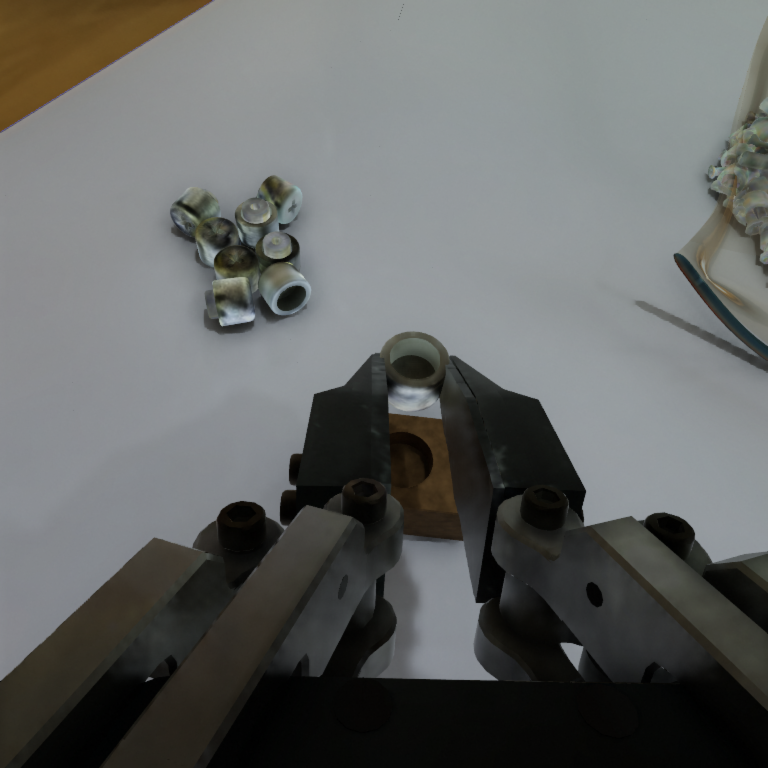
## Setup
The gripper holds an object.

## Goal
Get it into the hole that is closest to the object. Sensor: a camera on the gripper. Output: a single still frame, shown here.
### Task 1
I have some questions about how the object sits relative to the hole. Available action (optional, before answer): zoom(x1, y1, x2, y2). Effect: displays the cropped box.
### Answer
zoom(270, 290, 500, 520)
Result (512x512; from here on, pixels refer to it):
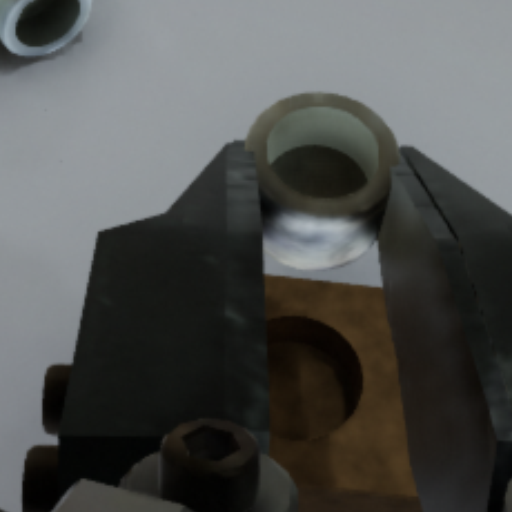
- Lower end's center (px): (311, 217)
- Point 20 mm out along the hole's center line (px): (313, 295)
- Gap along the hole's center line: 26.7 mm
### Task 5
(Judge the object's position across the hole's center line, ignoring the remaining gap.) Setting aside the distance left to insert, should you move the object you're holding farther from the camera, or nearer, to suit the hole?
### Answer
Nearer
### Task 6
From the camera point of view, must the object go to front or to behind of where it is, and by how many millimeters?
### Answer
To front, 5.1 mm
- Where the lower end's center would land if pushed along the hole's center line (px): (288, 334)
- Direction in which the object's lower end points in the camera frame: [-0.06, 0.54, 0.84]
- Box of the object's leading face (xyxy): [241, 160, 381, 277]
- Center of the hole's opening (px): (295, 376)
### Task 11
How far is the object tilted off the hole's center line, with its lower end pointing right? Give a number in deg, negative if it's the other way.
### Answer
+1
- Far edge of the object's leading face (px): (323, 161)
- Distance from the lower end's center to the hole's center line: 5.5 mm
